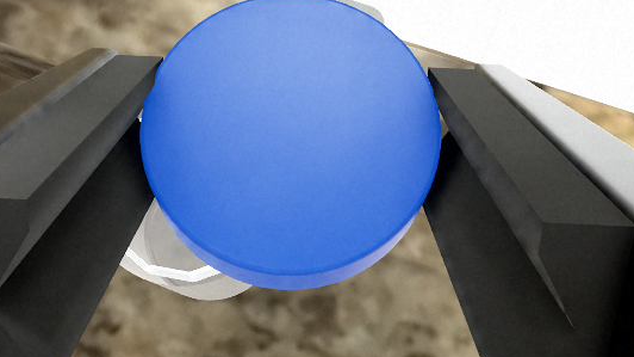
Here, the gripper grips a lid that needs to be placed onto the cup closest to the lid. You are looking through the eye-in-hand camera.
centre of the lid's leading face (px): [289, 151]
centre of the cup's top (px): [184, 189]
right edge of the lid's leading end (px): [430, 151]
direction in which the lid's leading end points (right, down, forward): [0.01, 0.25, 0.97]
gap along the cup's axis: 47 mm
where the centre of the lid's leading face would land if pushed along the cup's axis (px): [292, 212]
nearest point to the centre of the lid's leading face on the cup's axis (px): [142, 121]
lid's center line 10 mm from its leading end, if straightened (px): [288, 132]

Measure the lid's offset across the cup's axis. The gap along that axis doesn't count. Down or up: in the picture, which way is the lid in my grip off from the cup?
down

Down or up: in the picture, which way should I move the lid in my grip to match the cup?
up

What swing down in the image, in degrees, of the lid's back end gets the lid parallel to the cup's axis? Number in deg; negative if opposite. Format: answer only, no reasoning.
5

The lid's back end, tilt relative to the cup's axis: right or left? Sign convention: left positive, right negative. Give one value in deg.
-1
